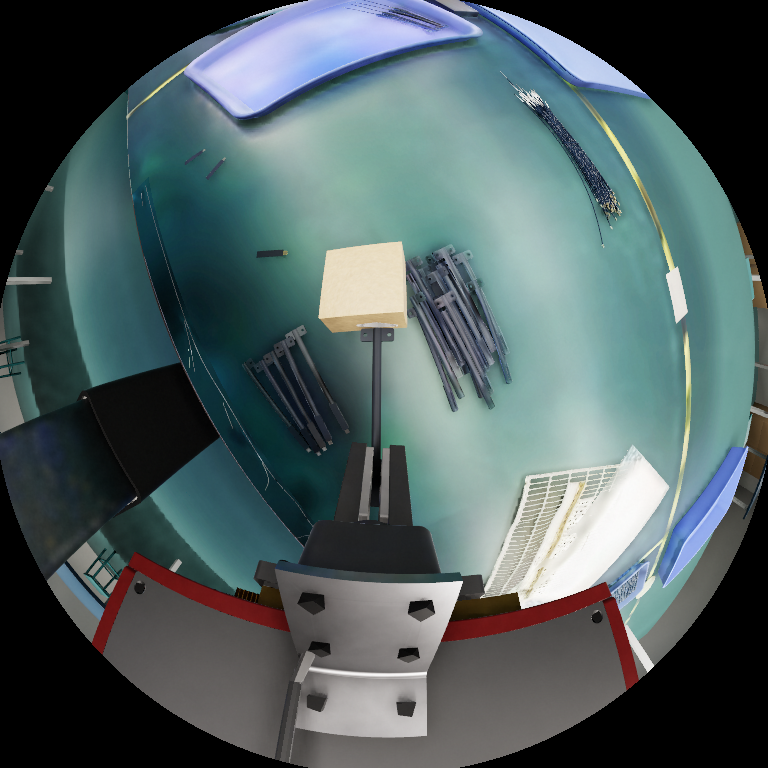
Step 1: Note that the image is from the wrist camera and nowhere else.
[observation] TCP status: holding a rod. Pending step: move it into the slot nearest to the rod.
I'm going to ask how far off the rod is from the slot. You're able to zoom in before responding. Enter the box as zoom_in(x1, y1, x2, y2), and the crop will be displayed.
zoom_in(290, 270, 450, 430)
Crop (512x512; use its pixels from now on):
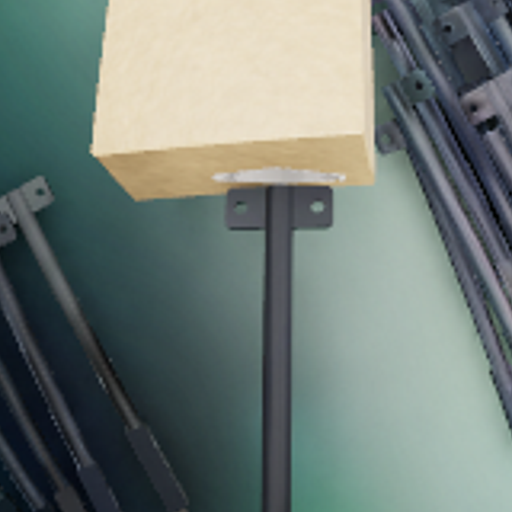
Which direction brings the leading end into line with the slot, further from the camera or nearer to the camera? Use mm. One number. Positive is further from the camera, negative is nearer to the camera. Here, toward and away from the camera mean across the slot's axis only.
4
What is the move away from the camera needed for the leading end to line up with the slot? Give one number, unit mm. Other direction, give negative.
4
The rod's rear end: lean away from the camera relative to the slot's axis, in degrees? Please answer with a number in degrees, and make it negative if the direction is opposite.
1
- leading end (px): [279, 186]
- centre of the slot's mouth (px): [278, 176]
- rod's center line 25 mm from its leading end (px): [277, 331]
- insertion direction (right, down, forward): [0.01, -0.98, 0.20]
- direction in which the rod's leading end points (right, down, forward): [0.01, -0.98, 0.18]
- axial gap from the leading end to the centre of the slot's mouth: 4 mm
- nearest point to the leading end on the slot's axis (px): [278, 194]
